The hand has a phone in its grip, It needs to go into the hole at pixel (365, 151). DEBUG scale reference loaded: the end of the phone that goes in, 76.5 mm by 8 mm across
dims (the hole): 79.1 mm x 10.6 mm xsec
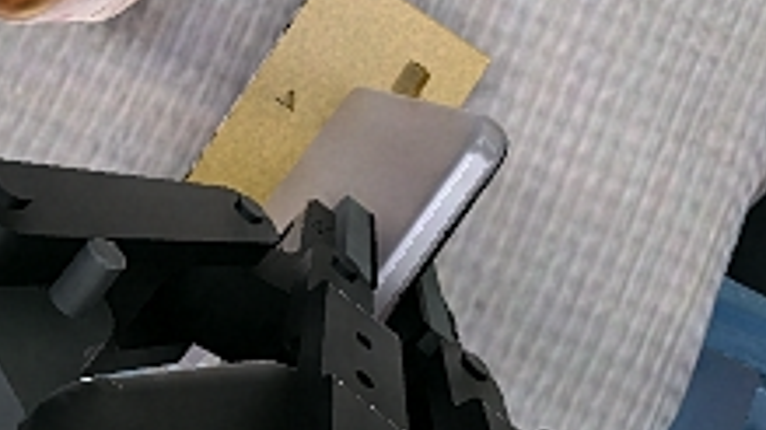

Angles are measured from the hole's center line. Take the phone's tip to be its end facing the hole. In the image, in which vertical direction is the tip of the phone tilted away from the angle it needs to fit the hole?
Down
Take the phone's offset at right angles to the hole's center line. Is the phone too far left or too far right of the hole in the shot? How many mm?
Left, 27 mm
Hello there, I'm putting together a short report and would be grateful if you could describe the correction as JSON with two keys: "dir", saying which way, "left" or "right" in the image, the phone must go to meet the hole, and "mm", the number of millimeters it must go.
{"dir": "right", "mm": 27}
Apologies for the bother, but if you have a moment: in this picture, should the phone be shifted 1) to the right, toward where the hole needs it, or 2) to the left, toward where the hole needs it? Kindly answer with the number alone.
1
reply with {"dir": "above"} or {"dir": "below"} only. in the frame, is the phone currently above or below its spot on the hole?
{"dir": "below"}
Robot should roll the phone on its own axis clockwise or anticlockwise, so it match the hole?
anticlockwise
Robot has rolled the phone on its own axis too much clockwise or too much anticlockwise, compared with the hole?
clockwise
